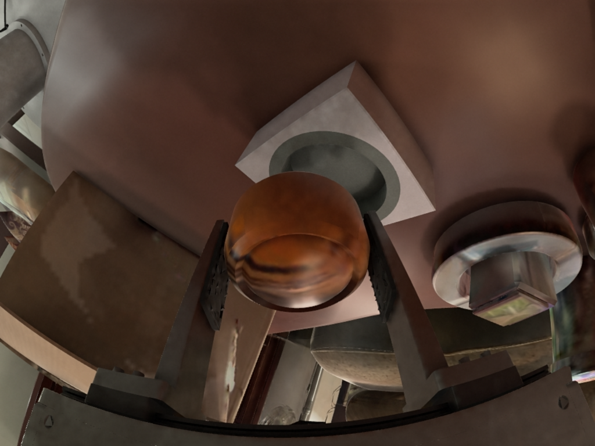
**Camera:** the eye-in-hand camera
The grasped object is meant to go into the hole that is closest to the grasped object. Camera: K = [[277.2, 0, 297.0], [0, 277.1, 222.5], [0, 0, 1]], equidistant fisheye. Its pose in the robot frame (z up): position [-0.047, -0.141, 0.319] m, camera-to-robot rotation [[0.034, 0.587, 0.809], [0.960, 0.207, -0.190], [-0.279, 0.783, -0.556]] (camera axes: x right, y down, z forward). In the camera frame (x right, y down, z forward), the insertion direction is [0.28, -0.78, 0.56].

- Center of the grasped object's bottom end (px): (296, 222)
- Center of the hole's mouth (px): (332, 187)
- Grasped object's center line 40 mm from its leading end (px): (297, 281)
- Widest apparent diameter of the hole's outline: 108 px
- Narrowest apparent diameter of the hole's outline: 74 px
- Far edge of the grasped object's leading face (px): (289, 262)
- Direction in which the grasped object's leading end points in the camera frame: [-0.02, -0.64, 0.77]
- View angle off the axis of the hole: 46.9°
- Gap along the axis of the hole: 38 mm
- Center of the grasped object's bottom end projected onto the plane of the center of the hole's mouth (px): (313, 174)
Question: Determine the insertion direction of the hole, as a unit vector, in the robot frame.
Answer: [0.00, 0.00, -1.00]
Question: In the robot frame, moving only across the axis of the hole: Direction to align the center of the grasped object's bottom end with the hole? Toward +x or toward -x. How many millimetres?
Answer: +x, 8 mm
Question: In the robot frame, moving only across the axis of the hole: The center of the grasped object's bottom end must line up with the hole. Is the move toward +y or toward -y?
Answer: +y
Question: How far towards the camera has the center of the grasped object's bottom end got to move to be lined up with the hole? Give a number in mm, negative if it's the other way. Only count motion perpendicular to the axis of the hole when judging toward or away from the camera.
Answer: -6
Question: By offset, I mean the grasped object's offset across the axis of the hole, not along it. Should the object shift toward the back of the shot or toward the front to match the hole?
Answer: Toward the back
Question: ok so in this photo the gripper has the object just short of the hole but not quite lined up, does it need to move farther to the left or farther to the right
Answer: farther to the right
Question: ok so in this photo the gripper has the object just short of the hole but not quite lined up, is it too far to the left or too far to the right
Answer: too far to the left
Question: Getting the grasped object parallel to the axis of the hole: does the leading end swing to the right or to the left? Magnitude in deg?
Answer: Right, 14.1°
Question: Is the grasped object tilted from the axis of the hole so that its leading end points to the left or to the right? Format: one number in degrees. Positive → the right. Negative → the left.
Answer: -14.1
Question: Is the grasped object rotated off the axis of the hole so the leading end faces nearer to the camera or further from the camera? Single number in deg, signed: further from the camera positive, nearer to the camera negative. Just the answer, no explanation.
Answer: +17.8
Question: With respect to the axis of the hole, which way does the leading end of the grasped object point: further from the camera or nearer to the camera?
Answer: Further
